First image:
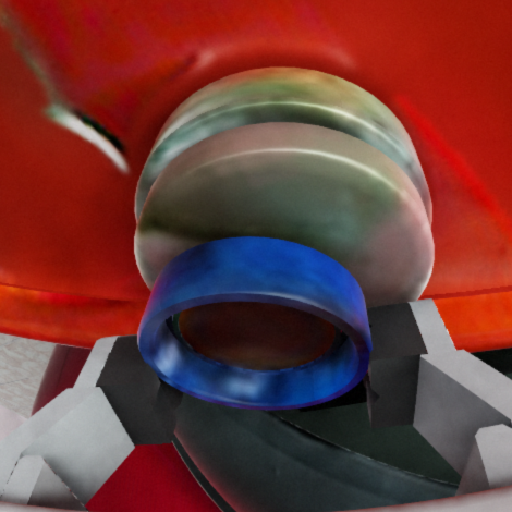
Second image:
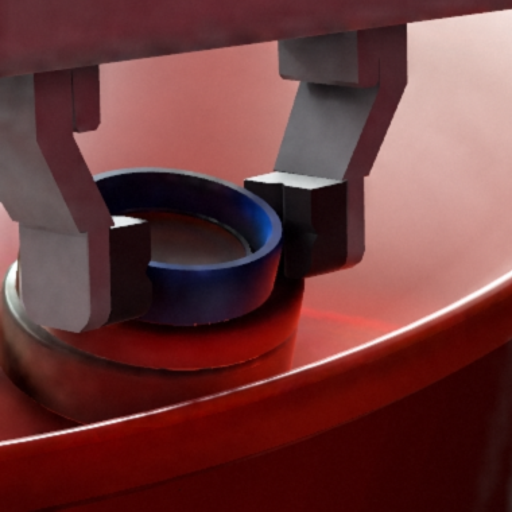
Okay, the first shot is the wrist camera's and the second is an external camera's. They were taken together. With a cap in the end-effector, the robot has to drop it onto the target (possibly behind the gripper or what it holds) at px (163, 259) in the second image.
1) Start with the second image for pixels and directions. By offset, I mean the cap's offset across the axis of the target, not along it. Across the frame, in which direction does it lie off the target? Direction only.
right

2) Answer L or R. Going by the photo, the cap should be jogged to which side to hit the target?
L

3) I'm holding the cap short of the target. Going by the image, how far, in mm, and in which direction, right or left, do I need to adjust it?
0.6 mm, left

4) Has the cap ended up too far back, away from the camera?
No
